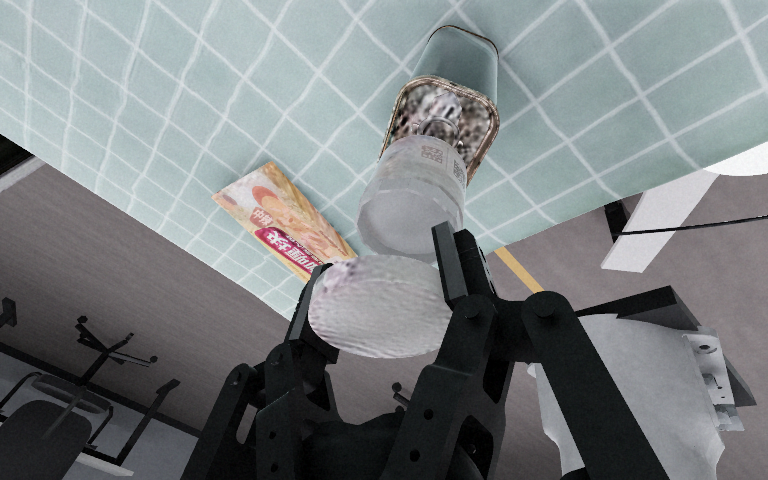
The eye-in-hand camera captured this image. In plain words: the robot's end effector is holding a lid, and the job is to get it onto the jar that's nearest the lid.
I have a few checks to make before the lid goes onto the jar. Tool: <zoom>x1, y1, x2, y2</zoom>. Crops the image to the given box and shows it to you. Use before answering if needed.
<zoom>290, 130, 580, 420</zoom>
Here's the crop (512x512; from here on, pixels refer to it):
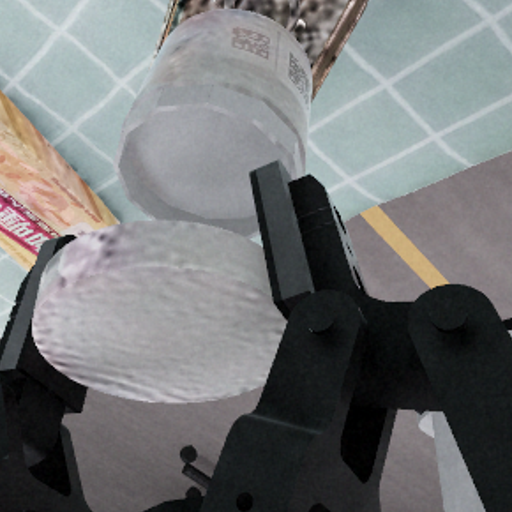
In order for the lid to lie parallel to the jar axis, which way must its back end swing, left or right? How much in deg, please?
11 deg left
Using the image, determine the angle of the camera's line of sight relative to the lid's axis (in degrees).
57
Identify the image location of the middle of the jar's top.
(204, 179)
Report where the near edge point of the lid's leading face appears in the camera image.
(190, 220)
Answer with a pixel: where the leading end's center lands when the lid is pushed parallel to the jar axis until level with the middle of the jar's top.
(202, 177)
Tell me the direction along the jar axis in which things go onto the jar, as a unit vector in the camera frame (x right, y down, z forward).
[0.23, -0.70, 0.68]
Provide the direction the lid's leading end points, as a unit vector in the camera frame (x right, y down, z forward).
[0.04, -0.74, 0.68]
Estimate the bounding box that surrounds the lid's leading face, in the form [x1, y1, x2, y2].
[40, 218, 295, 362]
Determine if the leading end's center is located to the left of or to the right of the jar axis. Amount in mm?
0 mm
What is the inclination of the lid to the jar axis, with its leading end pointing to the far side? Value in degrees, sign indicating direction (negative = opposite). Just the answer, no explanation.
0
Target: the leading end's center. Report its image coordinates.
(167, 300)
